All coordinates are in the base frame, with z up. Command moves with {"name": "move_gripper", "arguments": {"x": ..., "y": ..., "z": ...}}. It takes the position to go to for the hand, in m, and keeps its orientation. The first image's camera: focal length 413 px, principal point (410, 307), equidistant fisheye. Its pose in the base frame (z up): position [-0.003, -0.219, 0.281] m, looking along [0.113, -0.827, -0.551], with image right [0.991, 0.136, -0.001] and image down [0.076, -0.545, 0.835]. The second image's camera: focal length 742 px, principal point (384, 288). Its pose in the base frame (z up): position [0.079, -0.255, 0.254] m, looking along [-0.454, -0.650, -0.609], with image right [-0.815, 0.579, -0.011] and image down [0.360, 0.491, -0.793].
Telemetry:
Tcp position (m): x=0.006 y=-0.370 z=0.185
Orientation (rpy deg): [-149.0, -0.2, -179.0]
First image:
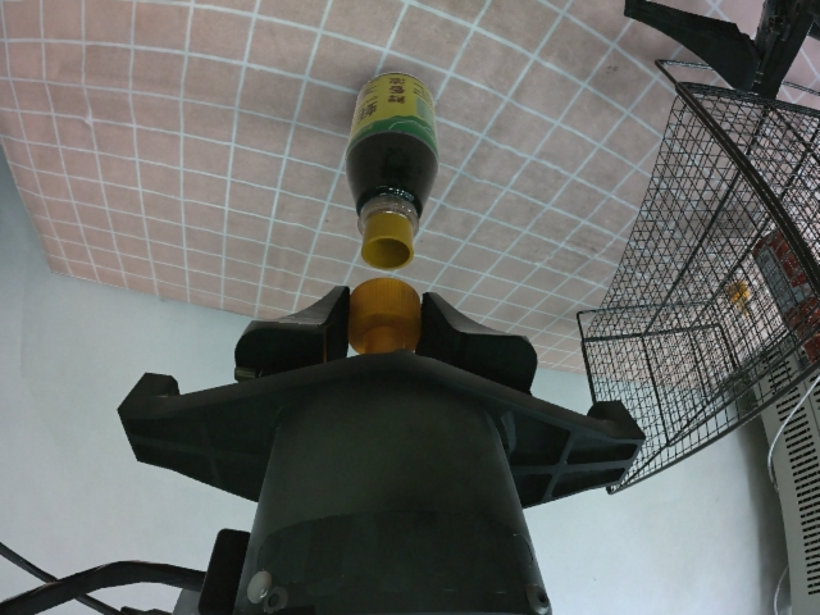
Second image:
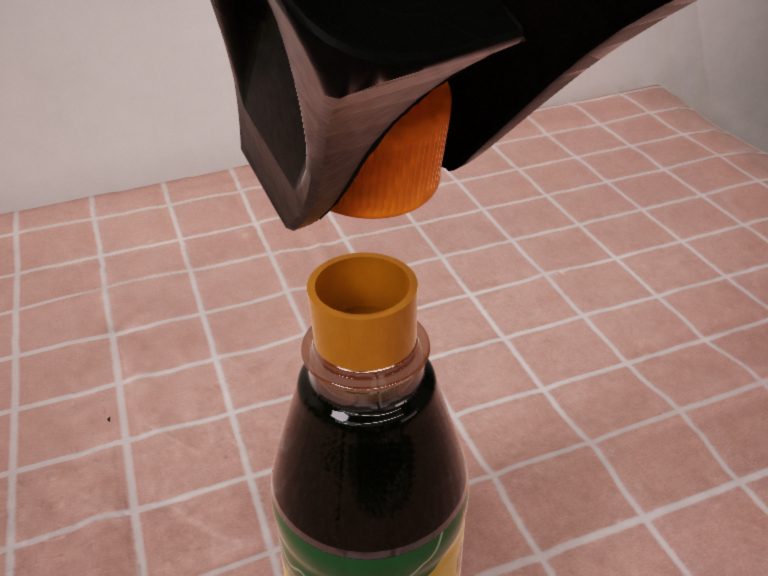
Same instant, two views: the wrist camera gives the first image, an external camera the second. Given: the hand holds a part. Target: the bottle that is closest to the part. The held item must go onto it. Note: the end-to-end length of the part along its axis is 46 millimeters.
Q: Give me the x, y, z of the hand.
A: x=0.006 y=-0.370 z=0.185

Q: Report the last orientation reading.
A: [-149.0, -0.2, -179.0]

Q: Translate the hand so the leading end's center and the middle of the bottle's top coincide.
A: {"name": "move_gripper", "arguments": {"x": 0.006, "y": -0.372, "z": 0.155}}
